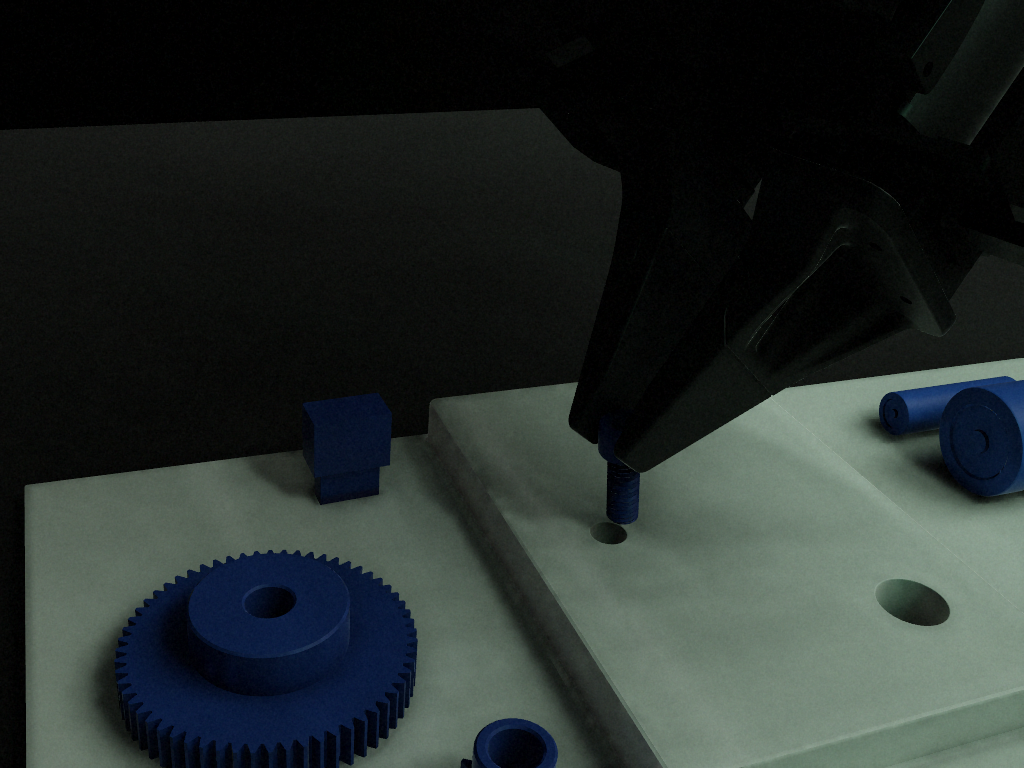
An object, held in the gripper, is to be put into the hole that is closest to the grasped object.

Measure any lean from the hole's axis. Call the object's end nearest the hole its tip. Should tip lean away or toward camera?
toward

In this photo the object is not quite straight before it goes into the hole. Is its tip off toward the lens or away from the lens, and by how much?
Away from the lens, 6°

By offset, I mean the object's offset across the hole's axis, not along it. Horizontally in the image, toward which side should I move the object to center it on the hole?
The left.

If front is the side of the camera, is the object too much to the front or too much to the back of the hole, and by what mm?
Too much to the back, 1.2 mm.

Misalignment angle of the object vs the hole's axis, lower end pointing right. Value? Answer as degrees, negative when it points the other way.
6
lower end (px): x=622, y=514
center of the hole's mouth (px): x=608, y=532
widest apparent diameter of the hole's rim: 36 px
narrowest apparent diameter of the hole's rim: 21 px
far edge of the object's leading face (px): x=623, y=504
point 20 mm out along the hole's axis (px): x=619, y=464
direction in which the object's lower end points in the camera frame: [0.03, 0.84, 0.55]
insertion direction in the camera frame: [-0.08, 0.88, 0.47]

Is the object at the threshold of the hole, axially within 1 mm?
no
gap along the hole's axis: 5.1 mm
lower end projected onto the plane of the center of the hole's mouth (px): x=619, y=531
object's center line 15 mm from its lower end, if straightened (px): x=630, y=463
